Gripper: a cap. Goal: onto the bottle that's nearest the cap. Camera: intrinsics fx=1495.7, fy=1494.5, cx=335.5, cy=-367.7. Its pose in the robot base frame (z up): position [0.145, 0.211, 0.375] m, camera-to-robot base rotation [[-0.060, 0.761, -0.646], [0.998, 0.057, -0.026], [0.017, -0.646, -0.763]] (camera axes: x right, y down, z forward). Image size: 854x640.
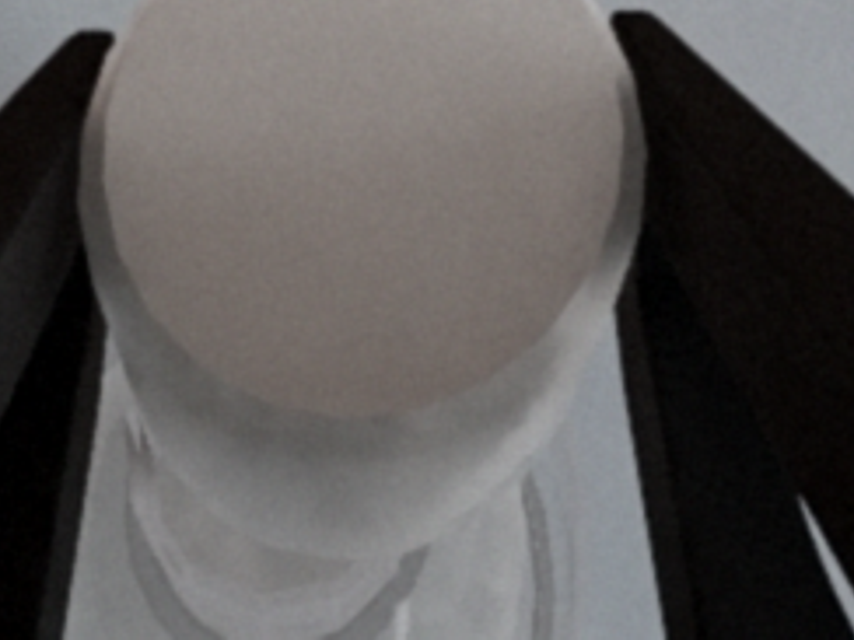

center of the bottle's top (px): (279, 427)
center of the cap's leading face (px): (357, 276)
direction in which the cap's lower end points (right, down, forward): [0.00, 0.65, 0.76]
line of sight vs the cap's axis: 17°
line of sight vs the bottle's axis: 12°

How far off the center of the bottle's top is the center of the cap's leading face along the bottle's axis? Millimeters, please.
Hard to tell from nearly end-on: probably 40 to 59 mm. A look from the side would help.
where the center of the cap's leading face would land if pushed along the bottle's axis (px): (343, 436)

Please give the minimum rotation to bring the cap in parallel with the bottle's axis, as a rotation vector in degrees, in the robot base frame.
[-1, 0, 0]

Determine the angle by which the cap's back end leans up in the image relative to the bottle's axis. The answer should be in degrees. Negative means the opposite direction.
0

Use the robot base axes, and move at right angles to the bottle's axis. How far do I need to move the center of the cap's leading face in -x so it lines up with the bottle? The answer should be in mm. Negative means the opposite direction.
0.5

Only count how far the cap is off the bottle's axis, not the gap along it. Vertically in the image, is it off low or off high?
Low

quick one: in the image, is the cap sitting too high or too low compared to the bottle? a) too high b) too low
b
